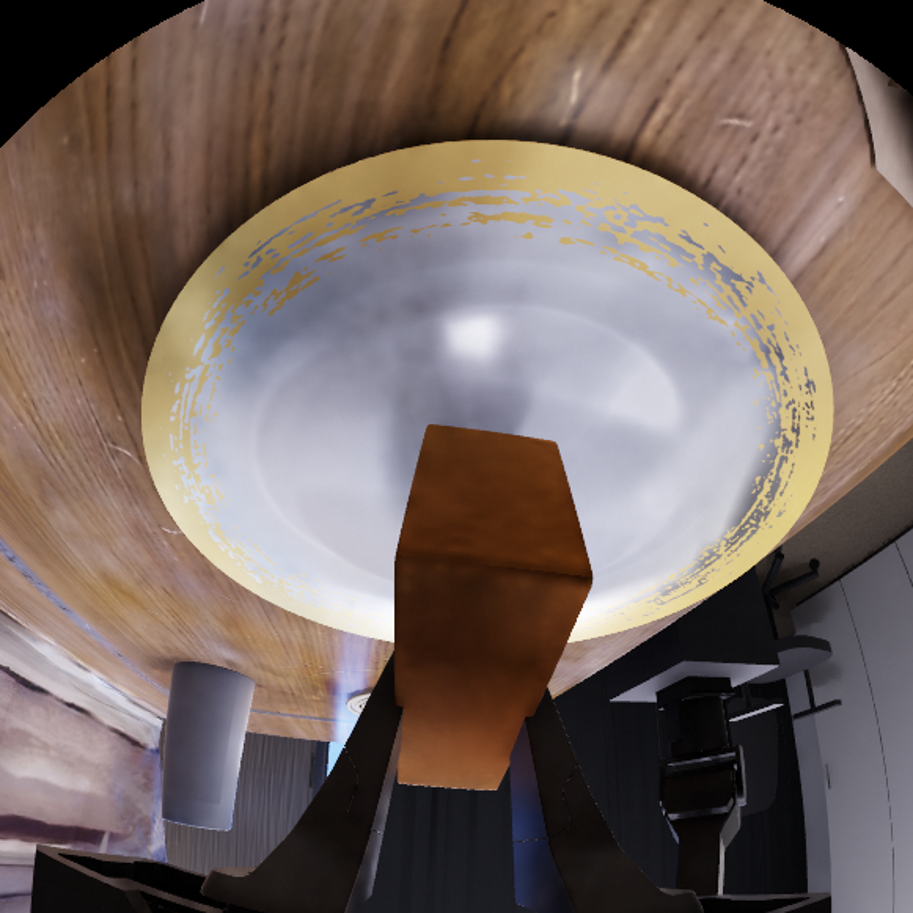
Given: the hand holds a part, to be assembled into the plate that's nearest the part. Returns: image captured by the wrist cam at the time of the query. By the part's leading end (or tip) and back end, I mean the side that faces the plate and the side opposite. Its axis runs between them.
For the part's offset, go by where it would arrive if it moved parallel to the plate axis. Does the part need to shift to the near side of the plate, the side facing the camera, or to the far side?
far
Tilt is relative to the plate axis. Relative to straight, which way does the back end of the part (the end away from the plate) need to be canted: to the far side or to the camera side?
Far side
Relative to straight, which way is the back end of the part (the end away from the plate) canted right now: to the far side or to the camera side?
Camera side
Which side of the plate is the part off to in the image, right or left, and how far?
Left, 7.5 mm
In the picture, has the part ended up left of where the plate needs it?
Yes
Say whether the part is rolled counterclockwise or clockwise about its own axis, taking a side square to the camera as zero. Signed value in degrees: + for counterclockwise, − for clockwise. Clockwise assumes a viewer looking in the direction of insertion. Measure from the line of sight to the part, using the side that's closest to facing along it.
-5
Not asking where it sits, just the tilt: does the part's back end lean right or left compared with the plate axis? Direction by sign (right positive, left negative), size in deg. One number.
-1
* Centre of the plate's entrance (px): x=489, y=526
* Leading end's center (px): x=468, y=570
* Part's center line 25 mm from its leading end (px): x=466, y=630
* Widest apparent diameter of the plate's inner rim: 676 px
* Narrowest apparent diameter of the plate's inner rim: 493 px
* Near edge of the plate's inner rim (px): x=498, y=151
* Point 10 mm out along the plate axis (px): x=490, y=549
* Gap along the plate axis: 26.0 mm
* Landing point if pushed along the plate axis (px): x=469, y=506
